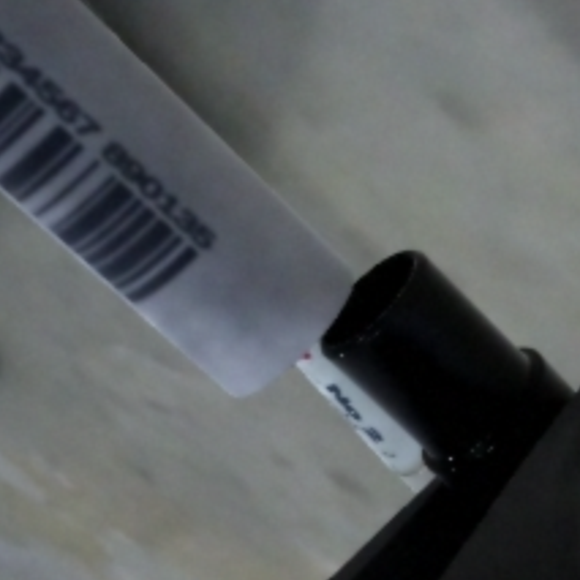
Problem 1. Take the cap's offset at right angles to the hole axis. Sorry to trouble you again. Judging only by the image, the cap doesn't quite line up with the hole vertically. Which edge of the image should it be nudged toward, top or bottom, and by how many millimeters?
Bottom, 6.1 mm

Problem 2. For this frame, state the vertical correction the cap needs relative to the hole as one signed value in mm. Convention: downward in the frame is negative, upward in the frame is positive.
-6.1 mm

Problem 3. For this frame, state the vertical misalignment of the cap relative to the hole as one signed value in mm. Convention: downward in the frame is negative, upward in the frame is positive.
+6.1 mm
